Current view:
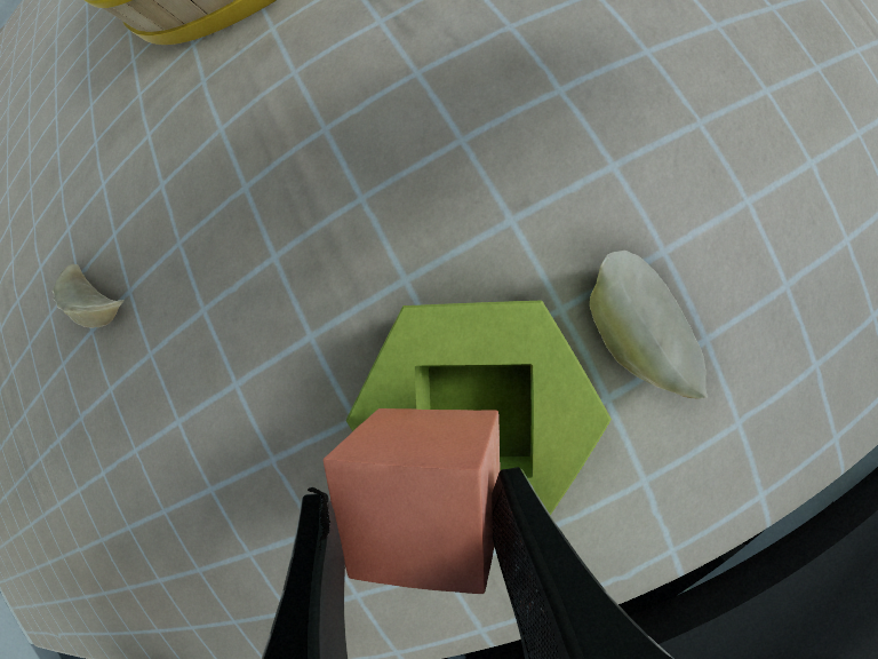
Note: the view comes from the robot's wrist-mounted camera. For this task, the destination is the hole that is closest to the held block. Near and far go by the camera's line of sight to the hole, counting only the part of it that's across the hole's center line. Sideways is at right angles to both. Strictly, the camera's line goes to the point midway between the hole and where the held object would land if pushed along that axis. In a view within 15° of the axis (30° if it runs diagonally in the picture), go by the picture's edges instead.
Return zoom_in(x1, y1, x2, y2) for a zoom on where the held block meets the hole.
zoom_in(270, 280, 570, 580)
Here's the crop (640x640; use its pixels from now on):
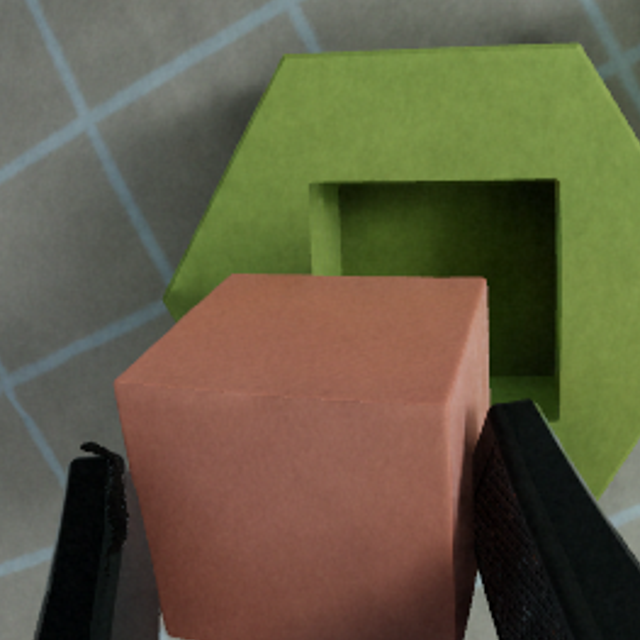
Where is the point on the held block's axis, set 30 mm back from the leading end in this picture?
[300, 516]
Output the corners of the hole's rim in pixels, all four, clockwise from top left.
[308, 182], [560, 177], [559, 422], [319, 420]
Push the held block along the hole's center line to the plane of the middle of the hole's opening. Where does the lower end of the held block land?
[374, 373]
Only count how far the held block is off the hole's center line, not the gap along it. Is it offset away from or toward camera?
Away
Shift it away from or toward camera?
Toward
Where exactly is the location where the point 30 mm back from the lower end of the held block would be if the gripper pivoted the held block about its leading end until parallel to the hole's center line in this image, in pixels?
[314, 486]
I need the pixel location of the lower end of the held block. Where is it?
[363, 393]
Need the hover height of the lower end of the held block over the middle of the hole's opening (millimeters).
8.9 mm
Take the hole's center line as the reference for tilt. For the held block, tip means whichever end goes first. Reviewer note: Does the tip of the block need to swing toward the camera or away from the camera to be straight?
The tip needs to swing 8° away from the camera.
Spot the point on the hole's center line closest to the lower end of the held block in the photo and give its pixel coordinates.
[429, 322]
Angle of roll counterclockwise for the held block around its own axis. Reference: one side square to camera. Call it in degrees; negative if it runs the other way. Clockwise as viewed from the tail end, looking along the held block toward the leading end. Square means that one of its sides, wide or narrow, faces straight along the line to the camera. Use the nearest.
28
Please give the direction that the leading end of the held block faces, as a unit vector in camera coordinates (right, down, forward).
[0.23, -0.16, 0.96]
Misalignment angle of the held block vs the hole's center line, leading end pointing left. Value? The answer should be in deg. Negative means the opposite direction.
0
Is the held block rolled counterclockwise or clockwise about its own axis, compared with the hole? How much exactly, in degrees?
counterclockwise, 1°
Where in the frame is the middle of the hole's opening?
[435, 305]
